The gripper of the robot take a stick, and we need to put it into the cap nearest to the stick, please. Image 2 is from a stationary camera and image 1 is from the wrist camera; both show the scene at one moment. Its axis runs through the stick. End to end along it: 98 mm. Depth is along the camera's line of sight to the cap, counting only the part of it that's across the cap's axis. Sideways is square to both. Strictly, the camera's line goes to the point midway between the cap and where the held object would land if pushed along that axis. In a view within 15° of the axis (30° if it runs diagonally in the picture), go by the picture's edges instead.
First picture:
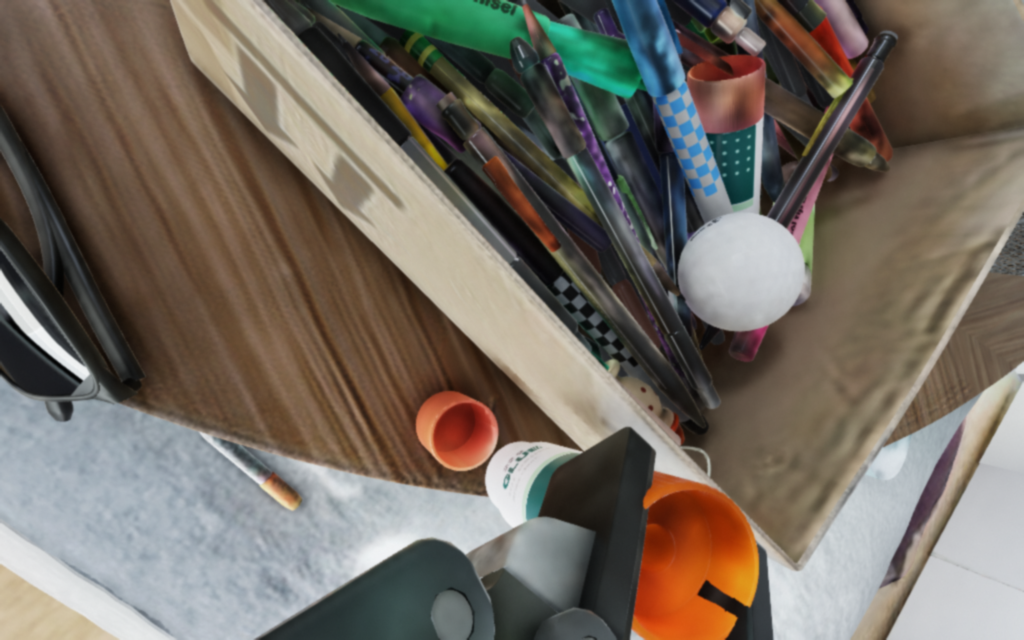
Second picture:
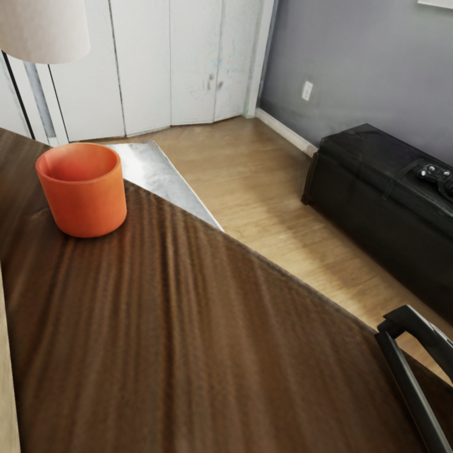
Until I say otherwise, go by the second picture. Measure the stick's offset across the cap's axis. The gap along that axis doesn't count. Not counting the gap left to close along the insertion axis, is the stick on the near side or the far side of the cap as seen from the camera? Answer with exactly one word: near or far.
far
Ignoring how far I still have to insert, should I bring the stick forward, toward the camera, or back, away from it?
I should bring it forward.
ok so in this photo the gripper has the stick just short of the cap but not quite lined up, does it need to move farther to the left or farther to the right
farther to the right
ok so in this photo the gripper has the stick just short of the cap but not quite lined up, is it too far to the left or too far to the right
too far to the left
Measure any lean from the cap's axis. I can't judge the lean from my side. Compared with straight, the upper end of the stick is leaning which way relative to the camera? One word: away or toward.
toward
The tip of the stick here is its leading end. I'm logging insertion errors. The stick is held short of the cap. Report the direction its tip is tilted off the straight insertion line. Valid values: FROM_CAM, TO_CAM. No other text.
FROM_CAM
